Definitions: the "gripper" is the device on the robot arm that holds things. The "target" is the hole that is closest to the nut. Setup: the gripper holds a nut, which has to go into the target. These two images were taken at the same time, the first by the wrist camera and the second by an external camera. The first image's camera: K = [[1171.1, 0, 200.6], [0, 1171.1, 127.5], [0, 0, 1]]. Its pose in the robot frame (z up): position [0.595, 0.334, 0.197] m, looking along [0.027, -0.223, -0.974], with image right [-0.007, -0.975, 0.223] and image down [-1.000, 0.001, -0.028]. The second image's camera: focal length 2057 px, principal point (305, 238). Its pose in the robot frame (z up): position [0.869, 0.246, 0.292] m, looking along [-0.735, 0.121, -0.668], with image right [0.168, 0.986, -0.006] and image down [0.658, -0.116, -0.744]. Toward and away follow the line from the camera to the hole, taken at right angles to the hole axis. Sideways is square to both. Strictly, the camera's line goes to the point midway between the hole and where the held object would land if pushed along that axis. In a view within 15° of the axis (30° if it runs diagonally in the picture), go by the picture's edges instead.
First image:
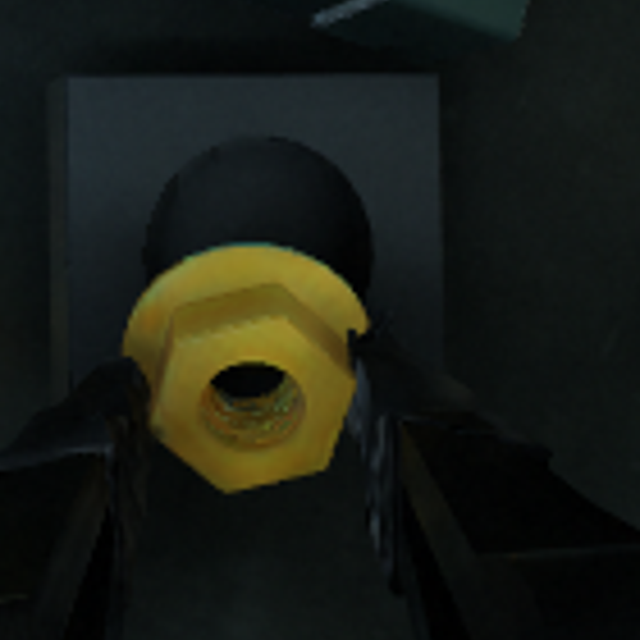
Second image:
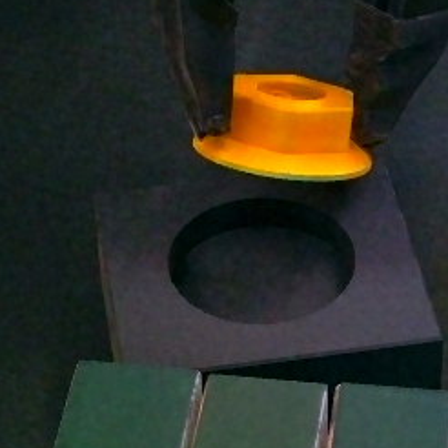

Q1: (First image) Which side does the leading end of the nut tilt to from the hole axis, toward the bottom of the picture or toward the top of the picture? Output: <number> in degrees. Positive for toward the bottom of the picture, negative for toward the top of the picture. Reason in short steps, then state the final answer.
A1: Leading end at (247, 355)
10 mm back along its center line: (251, 397)
If it were straight, that would be at (268, 368)
The difference has a component of 33.5 px toward the bottom of the picture
At about 7.87 px/mm, that's 33.5 / 7.87 = 4.3 mm
Its tail end leans asin(4.3 / 10) = 25° that way, so its leading end points toward the top of the picture
Final answer: -25
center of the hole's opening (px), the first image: (261, 254)
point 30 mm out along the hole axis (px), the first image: (325, 273)
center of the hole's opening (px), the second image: (261, 258)
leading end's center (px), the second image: (282, 153)
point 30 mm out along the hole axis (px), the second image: (258, 137)
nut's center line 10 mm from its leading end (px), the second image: (289, 103)
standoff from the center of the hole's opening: 15.0 mm
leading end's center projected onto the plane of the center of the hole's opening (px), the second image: (283, 212)
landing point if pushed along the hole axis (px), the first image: (221, 339)

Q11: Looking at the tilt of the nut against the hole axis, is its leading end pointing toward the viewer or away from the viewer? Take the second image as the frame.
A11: toward

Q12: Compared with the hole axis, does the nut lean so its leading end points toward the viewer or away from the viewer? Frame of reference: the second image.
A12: toward
